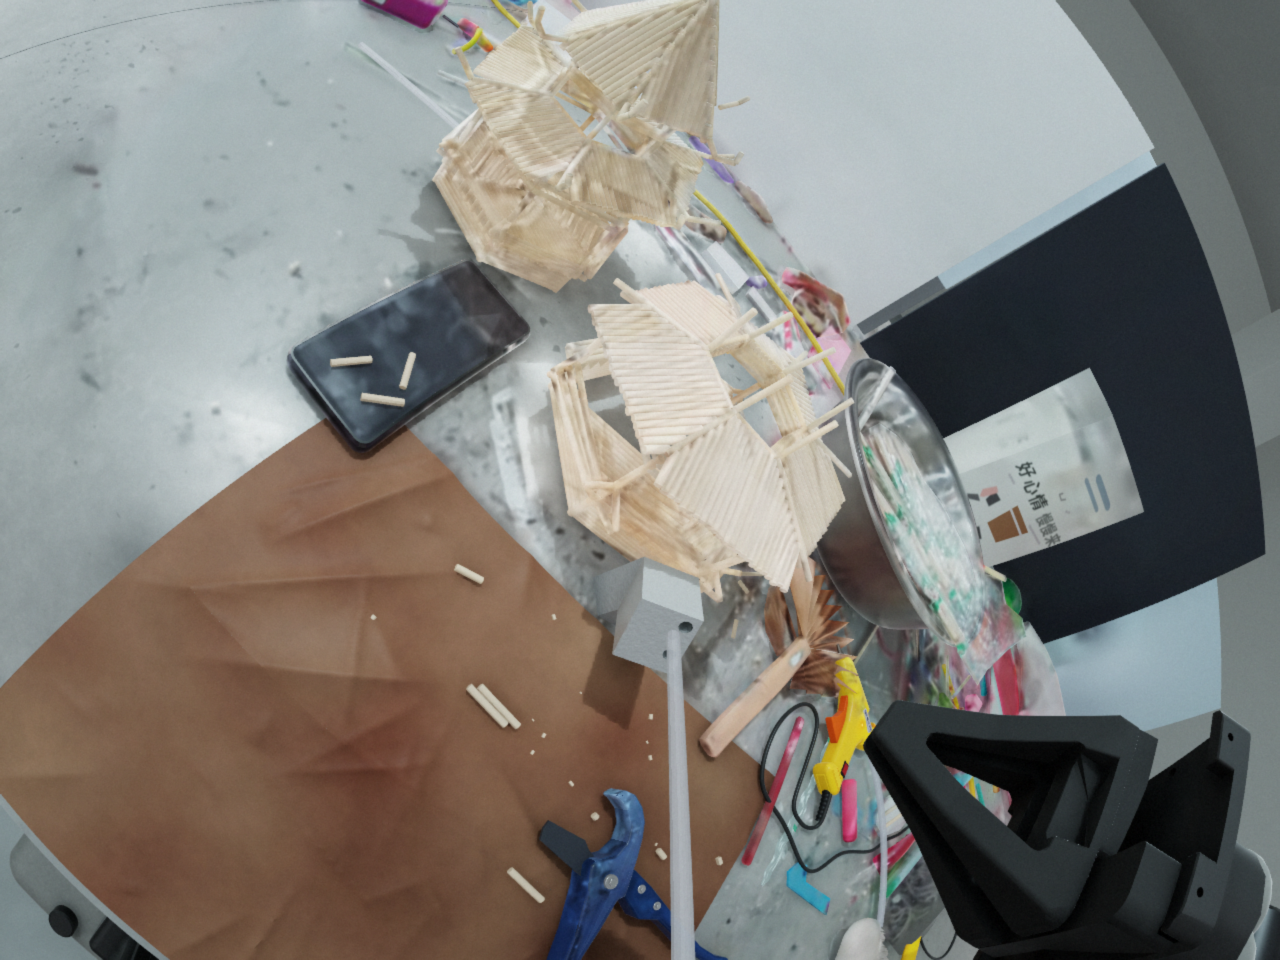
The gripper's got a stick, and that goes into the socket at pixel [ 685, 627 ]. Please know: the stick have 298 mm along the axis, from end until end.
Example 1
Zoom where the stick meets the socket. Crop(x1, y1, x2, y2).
crop(610, 580, 710, 680)
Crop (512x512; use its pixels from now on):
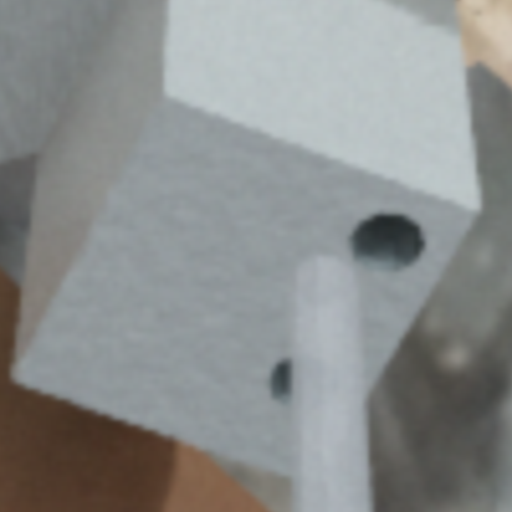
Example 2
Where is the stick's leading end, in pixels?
(323, 282)
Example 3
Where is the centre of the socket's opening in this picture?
(387, 243)
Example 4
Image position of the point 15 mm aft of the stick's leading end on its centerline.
(327, 373)
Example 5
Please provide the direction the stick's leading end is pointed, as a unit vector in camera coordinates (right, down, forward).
[0.03, -0.35, 0.94]
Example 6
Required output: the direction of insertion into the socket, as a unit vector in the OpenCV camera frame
[0.03, -0.35, 0.94]
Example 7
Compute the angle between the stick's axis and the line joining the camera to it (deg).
37
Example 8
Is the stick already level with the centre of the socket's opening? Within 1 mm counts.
No
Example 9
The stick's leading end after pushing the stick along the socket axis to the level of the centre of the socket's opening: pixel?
(321, 219)
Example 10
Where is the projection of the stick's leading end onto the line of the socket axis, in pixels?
(391, 306)
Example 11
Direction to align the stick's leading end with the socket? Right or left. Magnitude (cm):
0.67 cm right
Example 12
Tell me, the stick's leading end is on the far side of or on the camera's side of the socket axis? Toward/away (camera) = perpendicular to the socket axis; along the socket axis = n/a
Camera's side
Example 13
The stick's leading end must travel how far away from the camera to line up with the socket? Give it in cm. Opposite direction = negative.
0.35
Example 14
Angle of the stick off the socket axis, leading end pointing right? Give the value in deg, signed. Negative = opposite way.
0
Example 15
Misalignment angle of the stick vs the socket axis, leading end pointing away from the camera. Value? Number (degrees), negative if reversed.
0
